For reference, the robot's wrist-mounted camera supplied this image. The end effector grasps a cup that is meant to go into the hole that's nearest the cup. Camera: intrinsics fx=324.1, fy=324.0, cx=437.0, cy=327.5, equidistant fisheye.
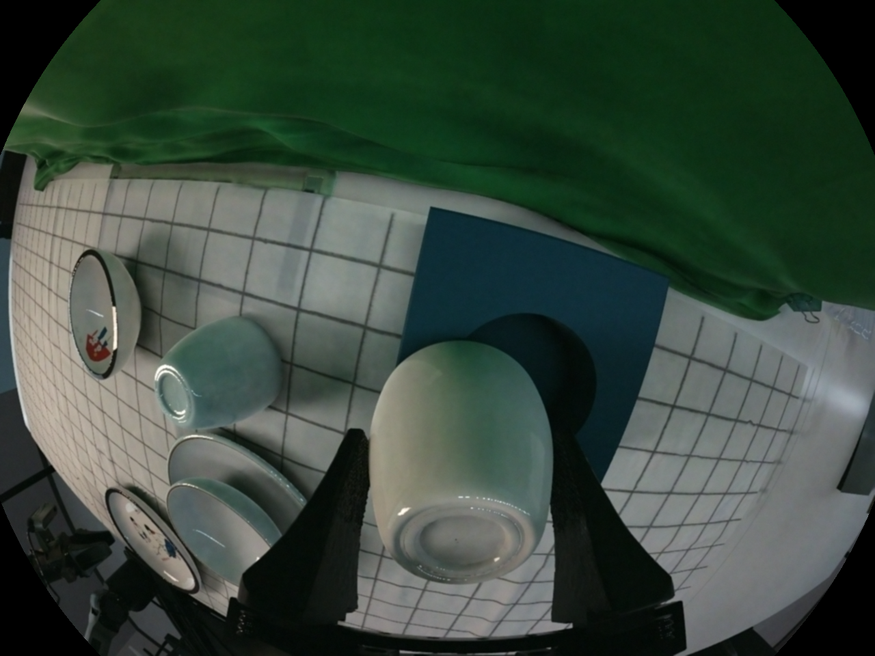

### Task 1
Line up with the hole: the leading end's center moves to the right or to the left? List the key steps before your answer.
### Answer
Leading end at (458, 418), hole at (521, 395)
Gap along the axis ≈ 2.9 mm
Pushed straight in, it lands at (458, 415)
Its miss has a component of 66.5 px to the left
Scale that way ≈ 2.13 px/mm
Offset = 66.5 / 2.13 = 31.2 mm
Final answer: right

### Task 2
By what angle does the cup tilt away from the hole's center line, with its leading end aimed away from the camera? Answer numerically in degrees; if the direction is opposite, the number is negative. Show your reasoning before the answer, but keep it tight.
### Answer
If it were straight, the cup would be seen about 25° from end-on
It's seen about 29° from end-on
Its rear end leans 29 - 25 = 4° further from the camera, so its leading end points nearer to the camera
Final answer: -4
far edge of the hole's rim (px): (535, 461)
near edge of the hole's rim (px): (501, 316)
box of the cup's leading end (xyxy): [379, 339, 538, 480]
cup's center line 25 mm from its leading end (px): (459, 448)
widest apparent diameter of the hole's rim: 161 px
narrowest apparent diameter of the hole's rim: 145 px
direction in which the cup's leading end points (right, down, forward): [0.04, -0.22, 0.97]
